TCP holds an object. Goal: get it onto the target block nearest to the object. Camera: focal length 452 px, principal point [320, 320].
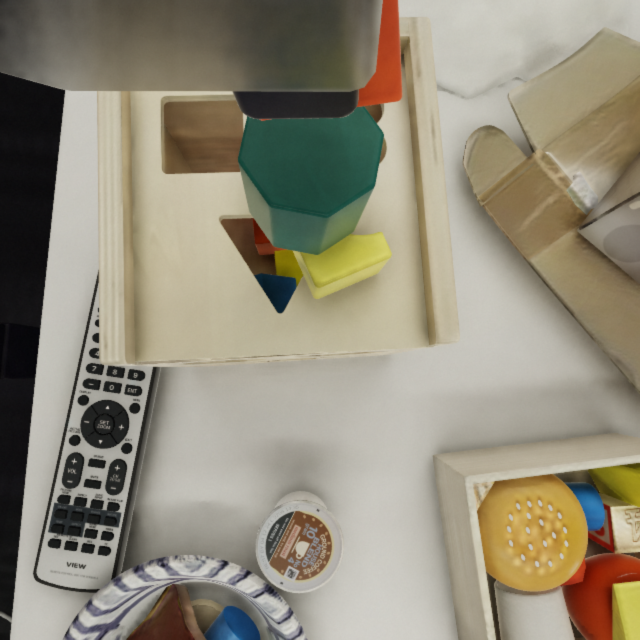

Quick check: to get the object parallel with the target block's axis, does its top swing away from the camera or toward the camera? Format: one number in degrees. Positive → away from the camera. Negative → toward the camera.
-1
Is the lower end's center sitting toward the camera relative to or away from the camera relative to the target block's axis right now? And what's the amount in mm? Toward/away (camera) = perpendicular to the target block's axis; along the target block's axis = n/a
Away, 6 mm
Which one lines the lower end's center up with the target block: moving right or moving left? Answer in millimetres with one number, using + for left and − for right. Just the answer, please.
2
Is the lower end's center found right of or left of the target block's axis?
Right
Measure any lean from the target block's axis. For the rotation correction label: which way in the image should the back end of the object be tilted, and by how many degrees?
Right, 14°
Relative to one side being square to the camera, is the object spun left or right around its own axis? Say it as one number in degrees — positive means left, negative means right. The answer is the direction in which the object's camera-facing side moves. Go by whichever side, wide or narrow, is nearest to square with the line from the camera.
12
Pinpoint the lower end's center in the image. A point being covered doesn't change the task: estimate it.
[327, 50]
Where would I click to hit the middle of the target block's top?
[311, 145]
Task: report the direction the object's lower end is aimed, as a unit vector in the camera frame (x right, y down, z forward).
[0.20, 0.14, 0.97]
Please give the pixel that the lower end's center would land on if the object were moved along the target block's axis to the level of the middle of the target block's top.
[321, 125]
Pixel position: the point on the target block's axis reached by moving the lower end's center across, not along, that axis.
[313, 76]
